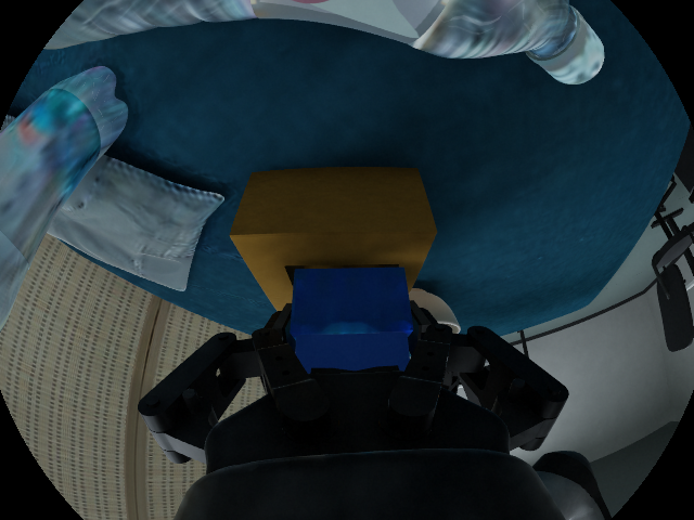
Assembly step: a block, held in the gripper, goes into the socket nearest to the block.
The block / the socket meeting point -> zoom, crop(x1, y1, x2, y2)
crop(220, 240, 500, 520)
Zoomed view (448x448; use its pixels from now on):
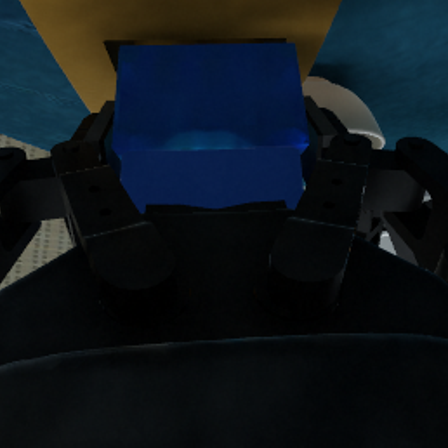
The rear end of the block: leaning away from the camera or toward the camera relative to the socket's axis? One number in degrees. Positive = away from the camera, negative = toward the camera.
0
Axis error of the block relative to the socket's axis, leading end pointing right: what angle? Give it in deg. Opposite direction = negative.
-1
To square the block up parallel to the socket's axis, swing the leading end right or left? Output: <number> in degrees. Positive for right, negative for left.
1
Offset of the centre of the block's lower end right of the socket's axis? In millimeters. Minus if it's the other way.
4.4
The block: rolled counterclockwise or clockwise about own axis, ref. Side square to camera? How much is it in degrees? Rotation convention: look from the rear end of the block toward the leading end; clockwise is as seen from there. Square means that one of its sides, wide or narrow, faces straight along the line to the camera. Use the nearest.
1° clockwise
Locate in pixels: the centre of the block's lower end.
[207, 83]
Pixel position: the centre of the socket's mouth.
[196, 80]
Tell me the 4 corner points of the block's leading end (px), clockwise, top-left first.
[118, 45], [296, 42], [270, 109], [142, 111]
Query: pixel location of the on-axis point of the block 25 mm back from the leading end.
[208, 141]
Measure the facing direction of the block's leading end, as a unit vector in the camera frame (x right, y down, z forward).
[-0.02, -0.84, 0.54]
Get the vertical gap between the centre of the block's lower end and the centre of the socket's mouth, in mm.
3.0
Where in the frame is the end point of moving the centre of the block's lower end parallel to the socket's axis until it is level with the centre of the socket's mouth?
[207, 76]
